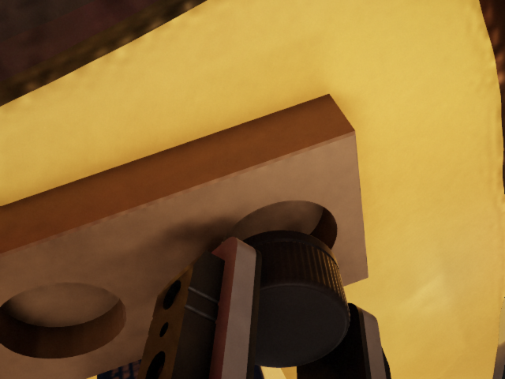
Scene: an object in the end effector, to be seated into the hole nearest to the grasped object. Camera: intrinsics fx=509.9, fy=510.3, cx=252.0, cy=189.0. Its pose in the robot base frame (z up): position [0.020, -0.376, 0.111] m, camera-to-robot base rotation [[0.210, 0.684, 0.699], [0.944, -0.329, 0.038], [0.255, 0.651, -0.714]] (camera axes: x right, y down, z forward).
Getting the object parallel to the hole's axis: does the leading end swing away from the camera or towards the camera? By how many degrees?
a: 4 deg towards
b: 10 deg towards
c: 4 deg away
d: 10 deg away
b
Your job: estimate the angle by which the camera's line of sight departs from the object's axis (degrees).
45
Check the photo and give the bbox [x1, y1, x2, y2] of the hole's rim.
[218, 200, 337, 286]
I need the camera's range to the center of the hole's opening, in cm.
13.4 cm
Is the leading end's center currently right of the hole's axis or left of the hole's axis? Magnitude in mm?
3 mm left
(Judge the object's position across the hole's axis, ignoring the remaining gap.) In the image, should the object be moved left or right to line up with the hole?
Right
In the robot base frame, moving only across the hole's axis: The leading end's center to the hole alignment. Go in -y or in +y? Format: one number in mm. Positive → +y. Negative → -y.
+3
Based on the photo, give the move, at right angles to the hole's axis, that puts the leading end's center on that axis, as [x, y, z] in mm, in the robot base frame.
[-1.3, 2.8, 0.0]
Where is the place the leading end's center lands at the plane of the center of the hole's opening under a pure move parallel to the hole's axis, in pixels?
x=269, y=253
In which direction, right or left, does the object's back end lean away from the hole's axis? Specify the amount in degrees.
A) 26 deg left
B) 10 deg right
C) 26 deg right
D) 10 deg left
D
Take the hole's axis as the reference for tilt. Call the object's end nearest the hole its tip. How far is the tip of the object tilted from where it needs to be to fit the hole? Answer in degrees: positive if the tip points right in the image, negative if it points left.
+10°
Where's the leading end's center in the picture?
x=278, y=275
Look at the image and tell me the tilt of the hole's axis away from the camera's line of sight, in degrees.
51
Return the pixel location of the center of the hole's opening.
x=278, y=246
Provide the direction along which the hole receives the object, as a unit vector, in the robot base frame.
[0.00, 0.00, -1.00]
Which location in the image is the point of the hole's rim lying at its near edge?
x=264, y=206
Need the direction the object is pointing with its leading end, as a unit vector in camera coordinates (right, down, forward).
[-0.05, -0.57, 0.82]
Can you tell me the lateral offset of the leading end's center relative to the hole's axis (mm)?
3
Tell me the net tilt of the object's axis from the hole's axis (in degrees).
14
